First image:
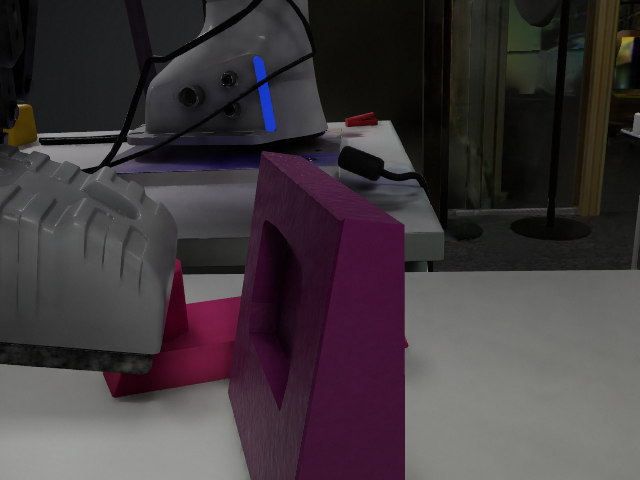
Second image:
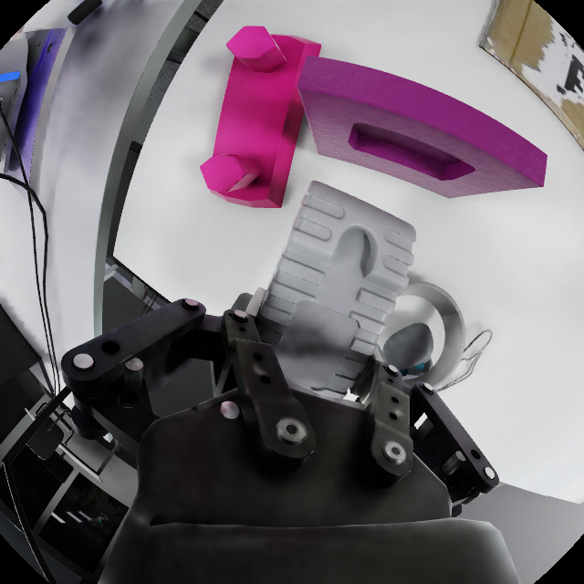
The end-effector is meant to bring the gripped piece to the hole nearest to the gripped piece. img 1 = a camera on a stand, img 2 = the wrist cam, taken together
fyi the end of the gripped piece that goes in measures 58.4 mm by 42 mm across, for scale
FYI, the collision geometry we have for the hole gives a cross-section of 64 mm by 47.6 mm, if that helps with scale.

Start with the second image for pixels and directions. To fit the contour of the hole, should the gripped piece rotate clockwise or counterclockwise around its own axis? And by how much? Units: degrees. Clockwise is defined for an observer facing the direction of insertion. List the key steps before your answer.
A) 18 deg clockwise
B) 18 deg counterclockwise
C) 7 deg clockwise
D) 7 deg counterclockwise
Across its leading end, its midline runs from x=310, y=179 to x=411, y=225
Matched to the hole, that would run from x=310, y=180 to x=413, y=226
So it's rolled about 7° clockwise
=> D
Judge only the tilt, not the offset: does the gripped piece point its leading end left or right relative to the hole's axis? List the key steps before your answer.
Leading end at x=363, y=201
50 mm back along its center line: x=325, y=289
If it were straight, that would be at x=335, y=293
The difference has a component of 10.9 px left
At about 1.87 px/mm, that's 10.9 / 1.87 = 5.8 mm
Its rear end leans asin(5.8 / 50) = 7° that way, so its leading end points right
=> right
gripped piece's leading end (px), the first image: x=171, y=280
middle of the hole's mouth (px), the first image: x=271, y=302
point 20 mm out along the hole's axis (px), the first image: x=212, y=299
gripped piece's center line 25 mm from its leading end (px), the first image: x=95, y=272
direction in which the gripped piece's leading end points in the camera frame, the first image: [0.97, 0.12, 0.19]
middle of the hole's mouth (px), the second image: x=408, y=154
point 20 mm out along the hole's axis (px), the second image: x=399, y=189
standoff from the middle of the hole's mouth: 32.3 mm
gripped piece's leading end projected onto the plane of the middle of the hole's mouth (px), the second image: x=379, y=144
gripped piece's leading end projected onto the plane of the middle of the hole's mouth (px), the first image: x=263, y=285
